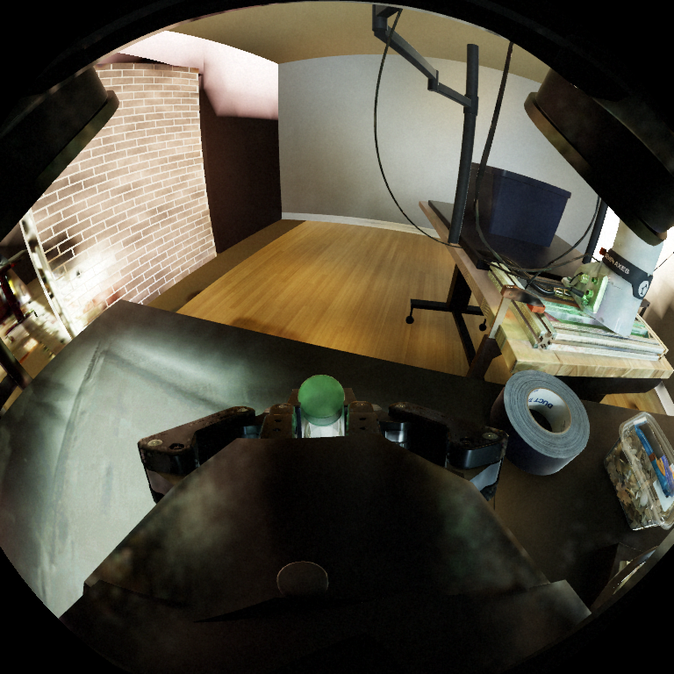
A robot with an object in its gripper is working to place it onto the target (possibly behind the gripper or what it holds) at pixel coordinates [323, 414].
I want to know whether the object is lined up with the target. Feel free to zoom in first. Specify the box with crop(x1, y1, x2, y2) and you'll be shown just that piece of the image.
crop(270, 340, 370, 440)
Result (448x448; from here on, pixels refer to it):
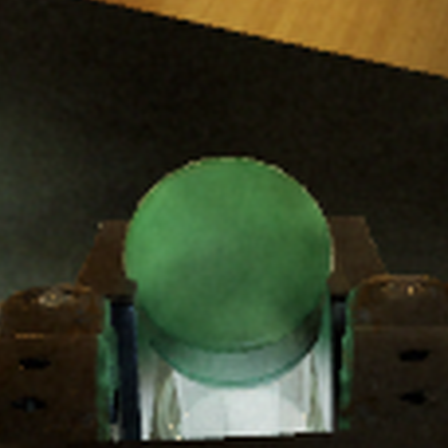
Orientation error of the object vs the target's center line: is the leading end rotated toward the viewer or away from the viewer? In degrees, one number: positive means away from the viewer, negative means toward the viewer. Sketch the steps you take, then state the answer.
Leading end at (233, 303)
20 mm back along its center line: (228, 257)
If it were straight, that would be at (228, 208)
The difference has a component of 42.4 px toward the viewer
At about 6.34 px/mm, that's 42.4 / 6.34 = 6.7 mm
Its top leans asin(6.7 / 20) = 20° that way, so its leading end points away from the viewer
=> 20
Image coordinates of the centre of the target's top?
(236, 335)
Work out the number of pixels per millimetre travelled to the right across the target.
7.3
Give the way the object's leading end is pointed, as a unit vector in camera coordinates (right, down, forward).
[-0.02, 0.51, 0.86]
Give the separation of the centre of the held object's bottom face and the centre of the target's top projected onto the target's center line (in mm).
5.5
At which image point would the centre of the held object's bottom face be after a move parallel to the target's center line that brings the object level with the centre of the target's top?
(234, 325)
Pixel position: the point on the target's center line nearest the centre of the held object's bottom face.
(234, 312)
